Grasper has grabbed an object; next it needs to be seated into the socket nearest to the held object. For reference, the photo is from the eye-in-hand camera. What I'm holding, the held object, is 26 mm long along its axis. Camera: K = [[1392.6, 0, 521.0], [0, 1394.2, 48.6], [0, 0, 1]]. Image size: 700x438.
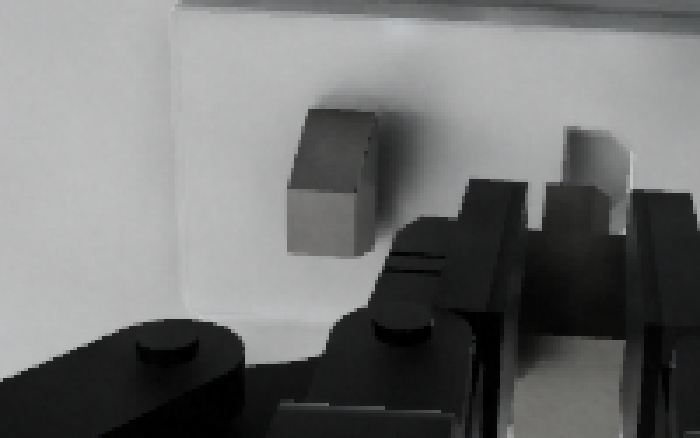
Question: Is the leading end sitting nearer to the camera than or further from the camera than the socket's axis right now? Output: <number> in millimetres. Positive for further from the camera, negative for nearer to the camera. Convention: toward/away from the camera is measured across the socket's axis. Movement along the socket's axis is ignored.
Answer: -5
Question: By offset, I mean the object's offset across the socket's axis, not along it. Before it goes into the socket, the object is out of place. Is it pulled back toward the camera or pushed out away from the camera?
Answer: Pulled back
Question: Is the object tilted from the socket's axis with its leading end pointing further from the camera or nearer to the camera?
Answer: nearer
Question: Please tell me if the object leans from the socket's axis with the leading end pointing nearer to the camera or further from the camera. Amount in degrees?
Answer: 20.7° nearer
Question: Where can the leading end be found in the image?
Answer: (576, 231)
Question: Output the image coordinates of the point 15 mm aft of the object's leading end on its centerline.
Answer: (571, 322)
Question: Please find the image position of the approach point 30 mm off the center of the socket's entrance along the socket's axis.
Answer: (592, 286)
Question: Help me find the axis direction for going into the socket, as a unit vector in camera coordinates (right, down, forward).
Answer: [0.07, -0.31, 0.95]
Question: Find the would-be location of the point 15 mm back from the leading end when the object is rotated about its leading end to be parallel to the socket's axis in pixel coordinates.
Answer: (573, 286)
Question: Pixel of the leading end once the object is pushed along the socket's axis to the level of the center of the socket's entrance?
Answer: (581, 154)
